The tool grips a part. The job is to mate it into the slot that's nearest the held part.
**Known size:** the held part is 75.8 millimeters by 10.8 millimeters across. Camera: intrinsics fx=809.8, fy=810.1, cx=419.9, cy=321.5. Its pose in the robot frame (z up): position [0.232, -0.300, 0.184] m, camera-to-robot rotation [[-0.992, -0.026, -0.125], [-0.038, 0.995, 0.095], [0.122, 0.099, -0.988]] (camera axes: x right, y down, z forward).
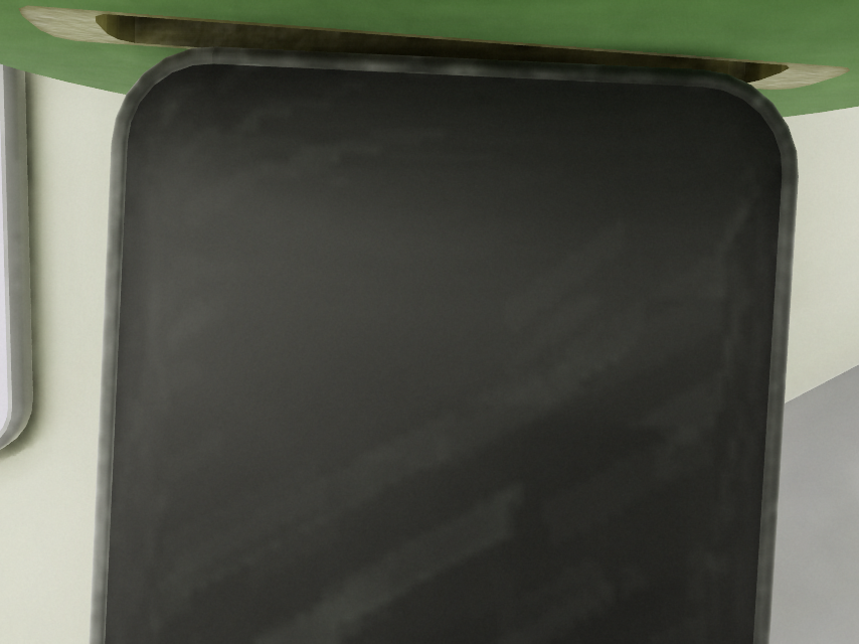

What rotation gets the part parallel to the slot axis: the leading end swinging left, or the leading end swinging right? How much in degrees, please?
left, 1°

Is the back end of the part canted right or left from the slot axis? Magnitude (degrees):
left, 1°

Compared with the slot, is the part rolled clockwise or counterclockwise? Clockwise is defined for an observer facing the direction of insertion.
counterclockwise

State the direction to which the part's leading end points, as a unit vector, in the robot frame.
[-0.02, -1.00, -0.07]

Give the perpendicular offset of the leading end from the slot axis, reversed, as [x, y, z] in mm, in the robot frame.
[0.2, 0.0, -0.1]

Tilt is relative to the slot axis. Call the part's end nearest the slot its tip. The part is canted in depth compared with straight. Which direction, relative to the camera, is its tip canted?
Away from the camera

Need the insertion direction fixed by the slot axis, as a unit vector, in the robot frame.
[0.00, -1.00, 0.00]

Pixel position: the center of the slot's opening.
(455, 53)

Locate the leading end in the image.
(456, 64)

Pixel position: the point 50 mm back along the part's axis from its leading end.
(433, 502)

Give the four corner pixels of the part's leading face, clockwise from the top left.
(164, 36), (756, 64), (722, 90), (192, 64)

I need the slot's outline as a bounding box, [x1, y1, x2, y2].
[86, 12, 799, 85]

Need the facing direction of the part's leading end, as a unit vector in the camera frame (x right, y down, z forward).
[0.05, -1.00, -0.02]

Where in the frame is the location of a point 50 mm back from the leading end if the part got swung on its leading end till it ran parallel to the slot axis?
(439, 493)

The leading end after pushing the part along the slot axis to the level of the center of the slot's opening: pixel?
(457, 53)

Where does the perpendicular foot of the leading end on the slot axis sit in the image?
(455, 64)
